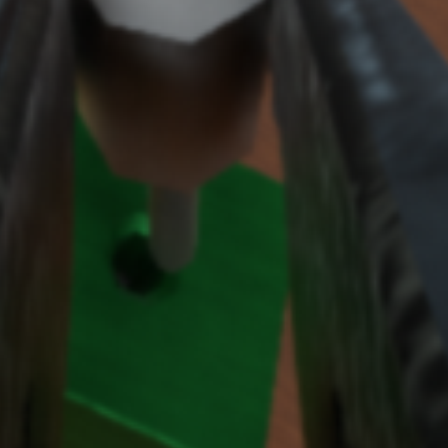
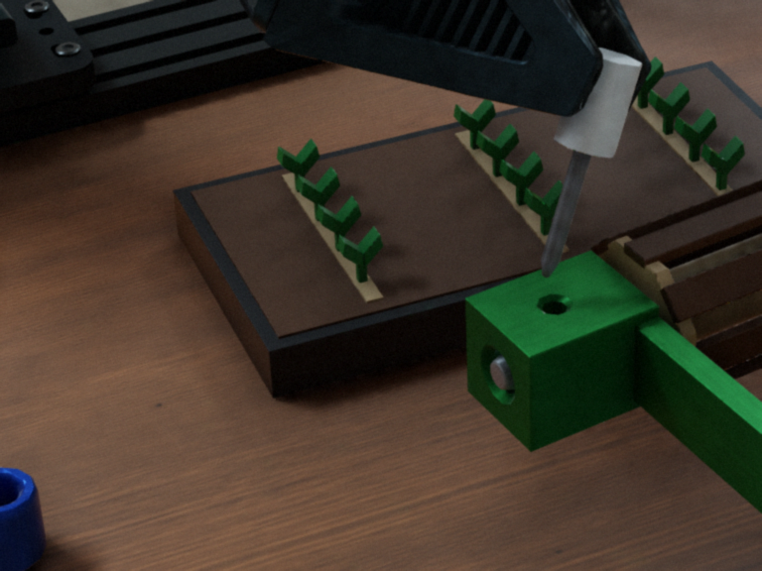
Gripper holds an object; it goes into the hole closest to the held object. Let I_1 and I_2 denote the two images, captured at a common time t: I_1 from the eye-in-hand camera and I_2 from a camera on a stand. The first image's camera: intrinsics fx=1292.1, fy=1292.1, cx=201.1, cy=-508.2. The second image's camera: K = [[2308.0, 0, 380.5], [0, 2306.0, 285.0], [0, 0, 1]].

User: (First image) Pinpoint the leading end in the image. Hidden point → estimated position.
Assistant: (173, 263)
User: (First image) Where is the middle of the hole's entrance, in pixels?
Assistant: (143, 258)
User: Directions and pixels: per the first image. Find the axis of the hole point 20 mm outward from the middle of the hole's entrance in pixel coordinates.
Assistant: (234, 171)
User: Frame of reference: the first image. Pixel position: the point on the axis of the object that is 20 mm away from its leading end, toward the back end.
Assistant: (173, 166)
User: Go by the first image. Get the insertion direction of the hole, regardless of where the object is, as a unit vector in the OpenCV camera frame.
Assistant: [-0.44, 0.72, 0.54]
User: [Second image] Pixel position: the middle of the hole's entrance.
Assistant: (554, 304)
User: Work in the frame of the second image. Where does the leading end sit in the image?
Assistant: (545, 276)
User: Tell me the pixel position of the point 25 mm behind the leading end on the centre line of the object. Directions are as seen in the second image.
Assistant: (575, 176)
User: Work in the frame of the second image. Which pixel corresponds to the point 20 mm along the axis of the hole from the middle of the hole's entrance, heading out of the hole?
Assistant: (554, 233)
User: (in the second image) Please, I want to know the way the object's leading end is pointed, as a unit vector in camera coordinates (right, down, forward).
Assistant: [-0.26, 0.93, 0.28]
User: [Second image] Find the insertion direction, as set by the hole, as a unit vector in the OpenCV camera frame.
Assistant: [0.04, 0.82, 0.58]
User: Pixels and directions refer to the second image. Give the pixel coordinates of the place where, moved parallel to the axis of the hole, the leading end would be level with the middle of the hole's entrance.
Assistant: (545, 299)
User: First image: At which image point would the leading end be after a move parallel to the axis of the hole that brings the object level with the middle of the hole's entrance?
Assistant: (144, 289)
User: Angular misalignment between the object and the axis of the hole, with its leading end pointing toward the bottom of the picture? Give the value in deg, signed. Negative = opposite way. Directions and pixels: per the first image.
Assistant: 16
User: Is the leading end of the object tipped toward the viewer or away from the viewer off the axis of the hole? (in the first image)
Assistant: away
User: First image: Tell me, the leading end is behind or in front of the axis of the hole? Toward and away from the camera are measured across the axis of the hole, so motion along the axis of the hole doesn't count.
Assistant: in front
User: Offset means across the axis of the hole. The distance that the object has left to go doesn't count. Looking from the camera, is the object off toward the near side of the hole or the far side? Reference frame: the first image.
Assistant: Near side
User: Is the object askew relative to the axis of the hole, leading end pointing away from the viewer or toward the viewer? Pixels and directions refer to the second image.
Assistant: toward
